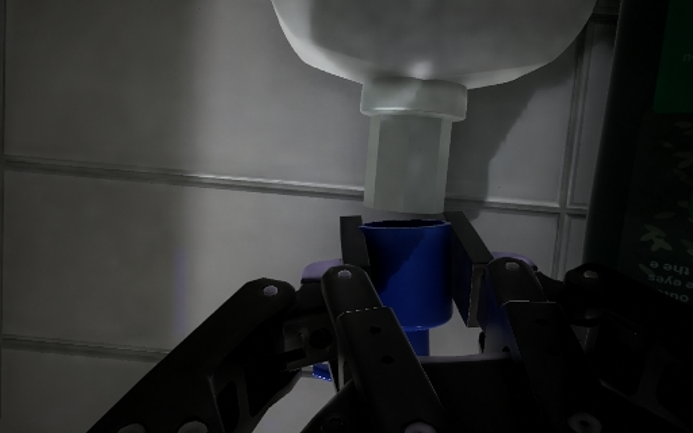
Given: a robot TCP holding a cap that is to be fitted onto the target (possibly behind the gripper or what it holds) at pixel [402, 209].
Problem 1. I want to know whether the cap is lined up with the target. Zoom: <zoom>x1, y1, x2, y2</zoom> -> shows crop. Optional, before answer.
<zoom>260, 140, 480, 360</zoom>
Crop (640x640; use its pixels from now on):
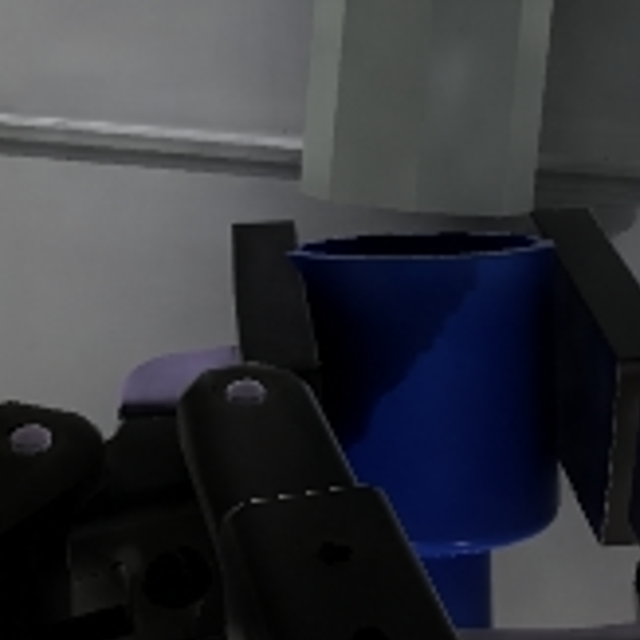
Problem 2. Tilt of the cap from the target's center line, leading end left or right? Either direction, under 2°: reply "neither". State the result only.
left
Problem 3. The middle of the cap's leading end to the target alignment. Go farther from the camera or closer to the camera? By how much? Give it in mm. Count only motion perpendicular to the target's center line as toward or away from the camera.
Unclear from this view: somewhere between 11.0 mm closer and 13.0 mm farther. A closer look or another angle would help.
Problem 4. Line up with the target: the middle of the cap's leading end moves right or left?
left
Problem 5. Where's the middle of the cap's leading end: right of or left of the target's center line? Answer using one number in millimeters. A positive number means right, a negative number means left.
0.8
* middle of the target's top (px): [414, 202]
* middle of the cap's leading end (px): [417, 243]
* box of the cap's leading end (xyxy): [283, 231, 554, 259]
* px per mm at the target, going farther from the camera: 0.7
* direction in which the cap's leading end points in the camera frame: [-0.04, -1.00, -0.08]
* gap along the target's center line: 4.7 mm
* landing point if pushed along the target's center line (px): [421, 201]
